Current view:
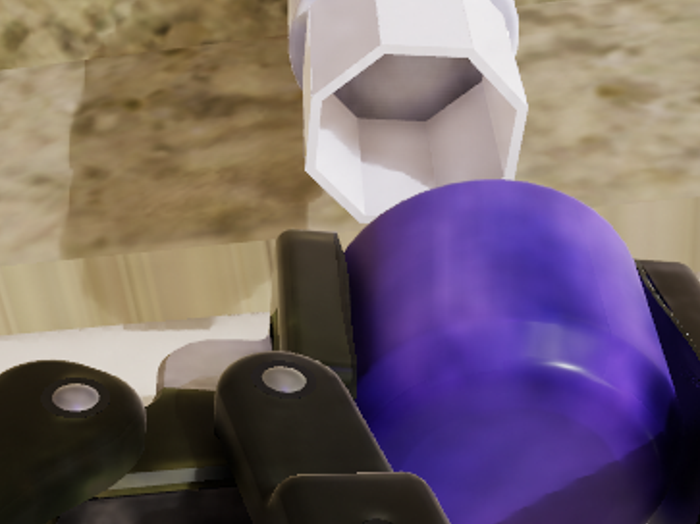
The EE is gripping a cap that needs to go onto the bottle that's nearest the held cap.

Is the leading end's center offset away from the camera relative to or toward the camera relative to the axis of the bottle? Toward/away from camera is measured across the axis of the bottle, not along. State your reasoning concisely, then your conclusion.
Leading end at (478, 300), bottle at (415, 138)
Gap along the axis ≈ 33.8 mm
Pushed straight on, it lands at (450, 147)
Its miss has a component of 14.4 px away from the camera
Scale that way ≈ 6.07 px/mm
Offset = 14.4 / 6.07 = 2.4 mm
=> away
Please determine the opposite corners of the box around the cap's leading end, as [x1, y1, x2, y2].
[325, 172, 634, 412]
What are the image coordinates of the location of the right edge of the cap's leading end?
(635, 277)
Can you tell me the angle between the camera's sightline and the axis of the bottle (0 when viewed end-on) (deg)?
33°
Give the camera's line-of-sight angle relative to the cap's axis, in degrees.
38°
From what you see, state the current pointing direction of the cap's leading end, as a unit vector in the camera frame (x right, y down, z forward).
[0.07, -0.57, 0.82]
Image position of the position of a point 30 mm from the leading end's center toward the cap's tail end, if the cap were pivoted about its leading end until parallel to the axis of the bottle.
(511, 484)
